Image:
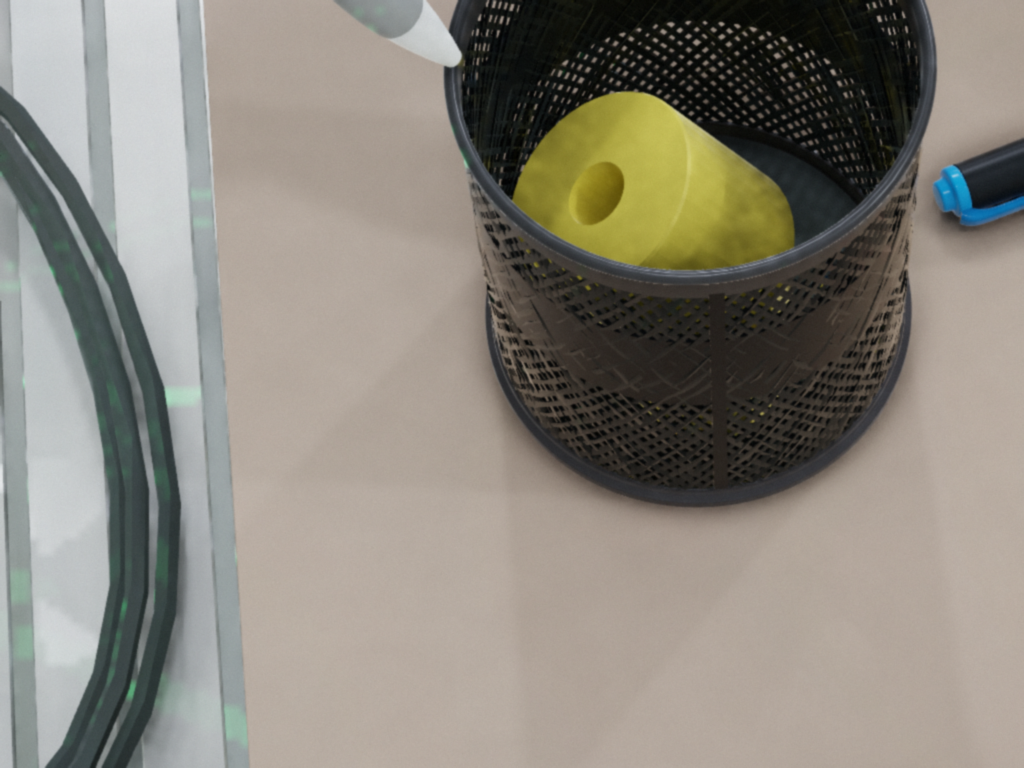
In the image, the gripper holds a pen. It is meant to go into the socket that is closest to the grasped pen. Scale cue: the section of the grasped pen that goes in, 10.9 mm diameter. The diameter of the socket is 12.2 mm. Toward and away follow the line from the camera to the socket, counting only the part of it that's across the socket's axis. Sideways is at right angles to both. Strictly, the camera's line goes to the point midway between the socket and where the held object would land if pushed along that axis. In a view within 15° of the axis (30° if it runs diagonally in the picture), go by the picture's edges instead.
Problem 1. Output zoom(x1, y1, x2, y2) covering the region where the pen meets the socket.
zoom(270, 0, 640, 370)
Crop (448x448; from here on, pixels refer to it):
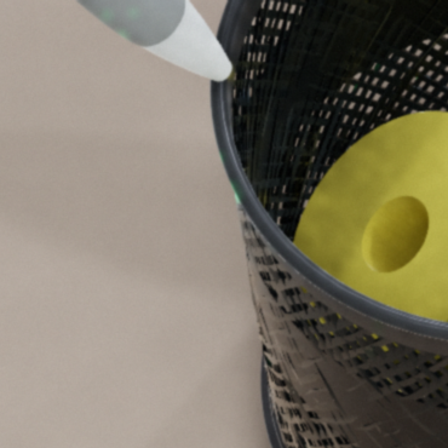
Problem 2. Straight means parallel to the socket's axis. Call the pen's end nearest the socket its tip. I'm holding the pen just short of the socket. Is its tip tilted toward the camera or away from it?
Away from the camera.
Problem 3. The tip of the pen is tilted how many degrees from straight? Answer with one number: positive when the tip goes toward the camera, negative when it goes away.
-1.9°
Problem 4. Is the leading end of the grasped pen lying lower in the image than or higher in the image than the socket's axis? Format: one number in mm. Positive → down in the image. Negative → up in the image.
-5.4
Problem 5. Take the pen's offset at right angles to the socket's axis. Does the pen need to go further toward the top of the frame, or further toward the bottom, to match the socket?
Further toward the bottom
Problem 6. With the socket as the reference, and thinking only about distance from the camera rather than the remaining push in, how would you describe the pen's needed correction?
Closer to the camera
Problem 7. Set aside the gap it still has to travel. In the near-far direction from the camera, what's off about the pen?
It's too far from the camera.
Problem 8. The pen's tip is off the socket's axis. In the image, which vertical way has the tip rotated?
Down
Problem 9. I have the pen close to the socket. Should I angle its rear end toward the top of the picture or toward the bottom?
Bottom
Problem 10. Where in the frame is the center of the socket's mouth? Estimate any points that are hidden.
x=395, y=234
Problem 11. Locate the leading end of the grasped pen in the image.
x=222, y=71
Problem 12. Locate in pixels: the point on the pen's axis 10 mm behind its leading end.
x=181, y=36
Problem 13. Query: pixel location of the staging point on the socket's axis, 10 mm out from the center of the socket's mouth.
x=353, y=206
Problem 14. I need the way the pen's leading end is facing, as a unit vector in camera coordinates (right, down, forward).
[0.55, 0.40, 0.73]
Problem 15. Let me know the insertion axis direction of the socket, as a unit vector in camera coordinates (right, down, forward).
[0.62, 0.36, 0.70]
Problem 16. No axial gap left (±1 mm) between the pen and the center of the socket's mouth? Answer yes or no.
no
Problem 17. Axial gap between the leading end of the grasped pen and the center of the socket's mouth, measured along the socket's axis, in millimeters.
41.1 mm
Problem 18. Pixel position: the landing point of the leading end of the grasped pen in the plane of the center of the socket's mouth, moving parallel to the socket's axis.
x=399, y=192
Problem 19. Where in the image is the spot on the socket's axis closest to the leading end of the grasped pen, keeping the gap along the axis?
x=217, y=115
